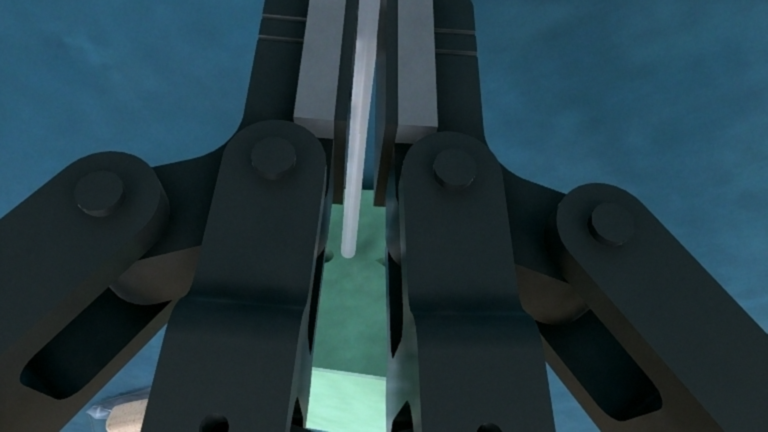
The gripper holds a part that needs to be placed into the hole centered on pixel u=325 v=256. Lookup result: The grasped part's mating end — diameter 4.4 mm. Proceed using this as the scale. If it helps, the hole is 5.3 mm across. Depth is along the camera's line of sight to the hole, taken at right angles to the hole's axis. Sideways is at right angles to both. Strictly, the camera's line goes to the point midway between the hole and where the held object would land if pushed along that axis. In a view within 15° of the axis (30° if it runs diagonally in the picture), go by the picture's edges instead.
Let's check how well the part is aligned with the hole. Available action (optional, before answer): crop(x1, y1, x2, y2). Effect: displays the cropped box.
crop(300, 180, 420, 300)
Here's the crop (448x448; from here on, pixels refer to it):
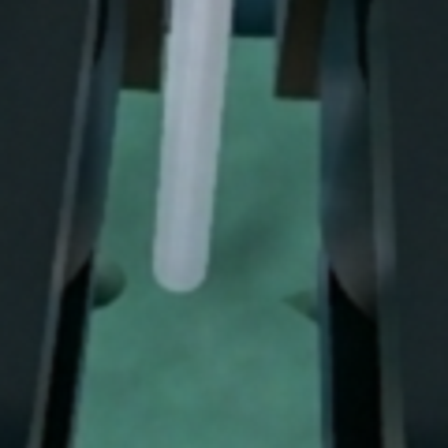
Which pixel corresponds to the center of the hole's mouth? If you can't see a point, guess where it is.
(96, 283)
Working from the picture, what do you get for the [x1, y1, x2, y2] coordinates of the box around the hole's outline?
[65, 258, 126, 309]
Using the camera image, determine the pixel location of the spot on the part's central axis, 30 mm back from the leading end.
(196, 71)
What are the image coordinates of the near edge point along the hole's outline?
(104, 306)
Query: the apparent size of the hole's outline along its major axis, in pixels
63 px
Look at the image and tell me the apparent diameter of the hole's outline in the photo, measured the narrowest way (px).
48 px
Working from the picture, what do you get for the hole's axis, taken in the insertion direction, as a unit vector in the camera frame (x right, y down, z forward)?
[0.17, 0.63, 0.75]
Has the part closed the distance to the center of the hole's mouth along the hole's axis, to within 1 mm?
No
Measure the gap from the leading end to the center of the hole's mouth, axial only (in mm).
3.7 mm
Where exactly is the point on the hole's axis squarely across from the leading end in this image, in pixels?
(85, 258)
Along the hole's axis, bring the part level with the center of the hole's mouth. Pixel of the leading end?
(189, 297)
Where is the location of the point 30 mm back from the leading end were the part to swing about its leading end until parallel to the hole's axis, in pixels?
(87, 28)
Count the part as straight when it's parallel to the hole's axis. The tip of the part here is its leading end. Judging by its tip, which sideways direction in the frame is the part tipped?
Left
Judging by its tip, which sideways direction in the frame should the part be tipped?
Right
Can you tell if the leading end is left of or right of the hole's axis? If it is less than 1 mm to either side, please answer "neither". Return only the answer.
Right
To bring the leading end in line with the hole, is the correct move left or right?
Left
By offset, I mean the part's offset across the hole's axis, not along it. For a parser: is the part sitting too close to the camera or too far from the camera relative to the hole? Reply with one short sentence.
It is too close to the camera.
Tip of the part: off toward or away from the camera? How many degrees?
Away, 13°
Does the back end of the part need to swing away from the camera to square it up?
Yes
